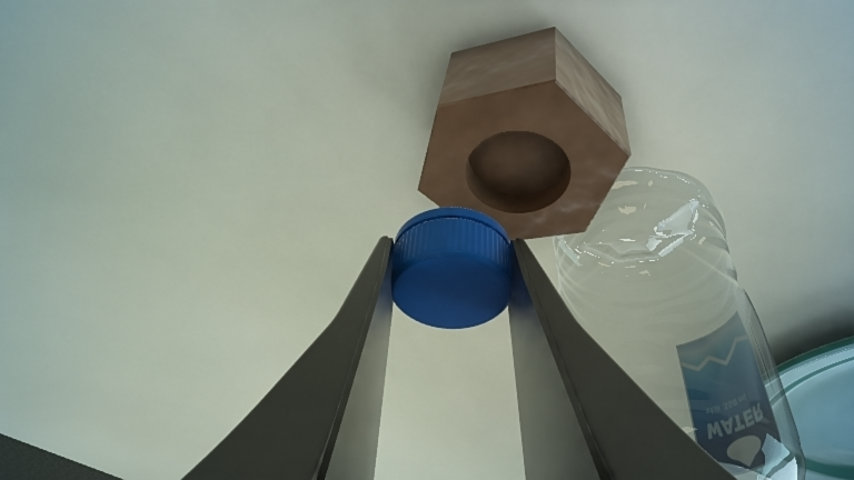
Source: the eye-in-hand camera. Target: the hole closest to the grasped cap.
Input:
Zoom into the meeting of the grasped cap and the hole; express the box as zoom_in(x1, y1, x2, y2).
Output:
zoom_in(250, 40, 630, 420)
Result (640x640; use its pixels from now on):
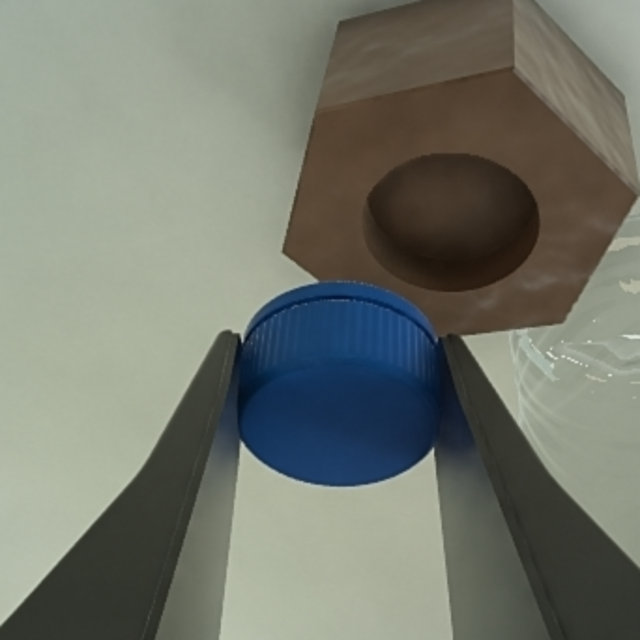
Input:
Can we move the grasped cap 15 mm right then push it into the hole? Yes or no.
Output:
No. Swing the grasped cap's rear end 6° left, pivoting on its leading end. Then make that move, and slide it straight in.
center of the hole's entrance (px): [449, 227]
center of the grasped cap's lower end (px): [339, 353]
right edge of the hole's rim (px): [538, 236]
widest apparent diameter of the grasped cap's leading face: 196 px
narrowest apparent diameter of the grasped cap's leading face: 134 px
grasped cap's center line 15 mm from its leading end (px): [337, 429]
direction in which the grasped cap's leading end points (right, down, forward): [0.06, -0.71, 0.70]
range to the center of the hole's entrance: 16.3 cm
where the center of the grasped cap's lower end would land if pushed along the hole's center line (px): [362, 218]
